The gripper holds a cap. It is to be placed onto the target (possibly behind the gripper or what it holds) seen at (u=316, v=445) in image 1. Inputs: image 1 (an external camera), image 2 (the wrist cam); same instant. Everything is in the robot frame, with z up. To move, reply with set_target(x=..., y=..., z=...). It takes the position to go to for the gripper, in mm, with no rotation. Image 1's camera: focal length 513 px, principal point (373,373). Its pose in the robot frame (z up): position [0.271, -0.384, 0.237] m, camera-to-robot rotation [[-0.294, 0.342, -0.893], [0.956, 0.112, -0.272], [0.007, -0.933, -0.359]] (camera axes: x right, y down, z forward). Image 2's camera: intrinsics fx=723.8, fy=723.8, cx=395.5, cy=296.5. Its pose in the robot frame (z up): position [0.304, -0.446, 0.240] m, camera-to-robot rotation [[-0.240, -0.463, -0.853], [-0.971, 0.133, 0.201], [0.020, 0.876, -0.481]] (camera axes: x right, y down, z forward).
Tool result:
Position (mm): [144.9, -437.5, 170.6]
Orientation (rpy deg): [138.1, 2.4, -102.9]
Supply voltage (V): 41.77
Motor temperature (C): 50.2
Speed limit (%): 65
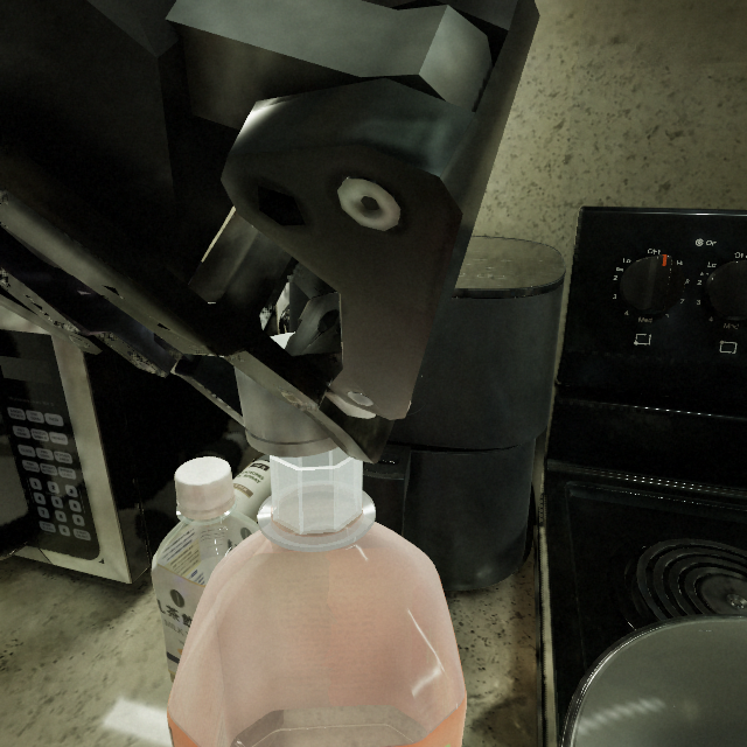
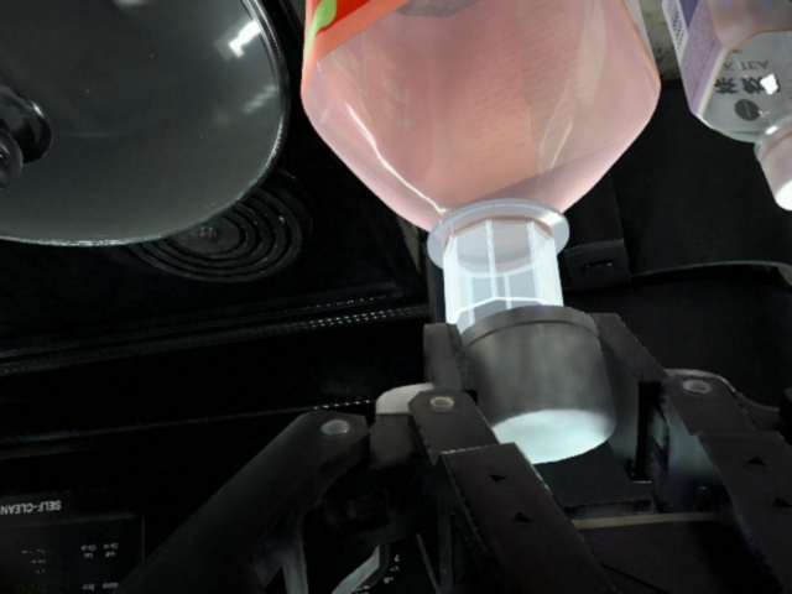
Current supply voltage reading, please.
41.77 V
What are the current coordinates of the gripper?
[144.9, -437.5, 170.6]
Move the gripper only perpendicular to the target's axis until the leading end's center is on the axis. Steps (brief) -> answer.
Now at [144.9, -437.5, 170.6]
Move by [1.6, 4.0, 0.0]
x: 144.9 + 1.6 = 146.5
y: -437.5 + 4.0 = -433.5
z: 170.6 + 0.0 = 170.6
=> set_target(x=146.5, y=-433.5, z=170.6)
